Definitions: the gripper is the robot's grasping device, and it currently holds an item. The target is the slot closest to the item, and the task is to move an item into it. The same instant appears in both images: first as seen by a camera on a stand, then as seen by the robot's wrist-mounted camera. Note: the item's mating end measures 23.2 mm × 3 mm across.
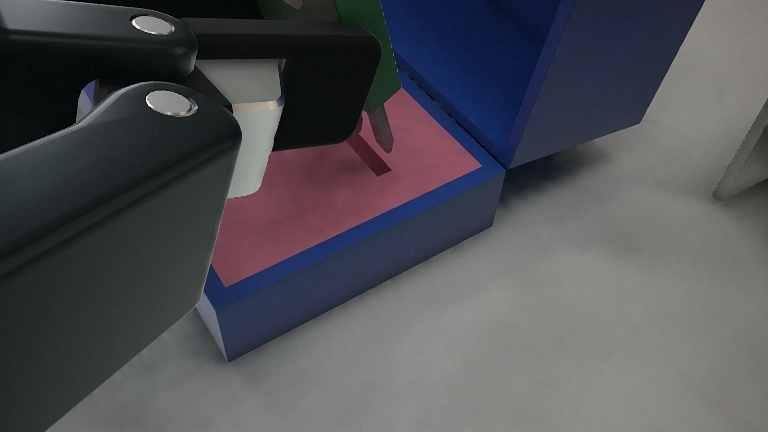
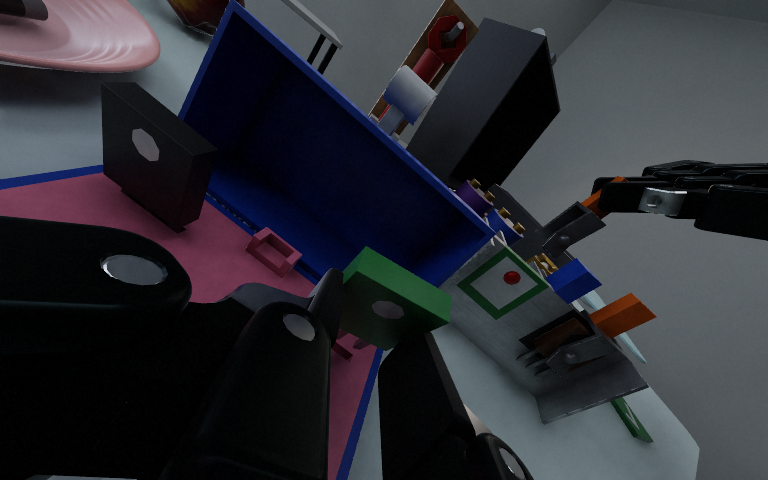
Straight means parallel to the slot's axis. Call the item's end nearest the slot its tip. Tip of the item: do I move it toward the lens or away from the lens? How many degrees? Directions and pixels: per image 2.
Toward the lens, 15°

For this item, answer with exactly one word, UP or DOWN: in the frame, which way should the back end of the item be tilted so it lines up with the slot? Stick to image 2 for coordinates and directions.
UP

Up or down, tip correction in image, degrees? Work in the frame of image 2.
Down 3°

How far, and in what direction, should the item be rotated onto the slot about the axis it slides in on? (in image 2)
11 degrees clockwise
